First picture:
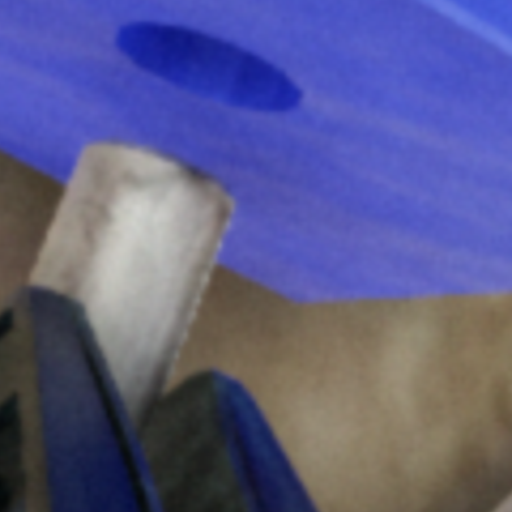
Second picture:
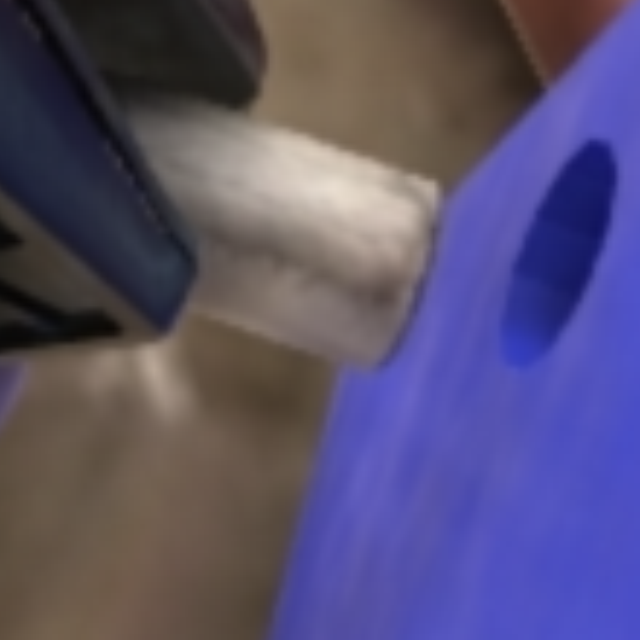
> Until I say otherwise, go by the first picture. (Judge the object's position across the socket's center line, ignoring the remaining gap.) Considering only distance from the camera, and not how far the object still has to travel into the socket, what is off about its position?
It is too far from the camera
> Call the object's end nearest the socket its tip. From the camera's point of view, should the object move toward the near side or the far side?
Toward the near side.
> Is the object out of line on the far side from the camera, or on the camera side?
On the far side from the camera, 5 mm.
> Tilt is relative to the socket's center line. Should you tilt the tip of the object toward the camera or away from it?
away
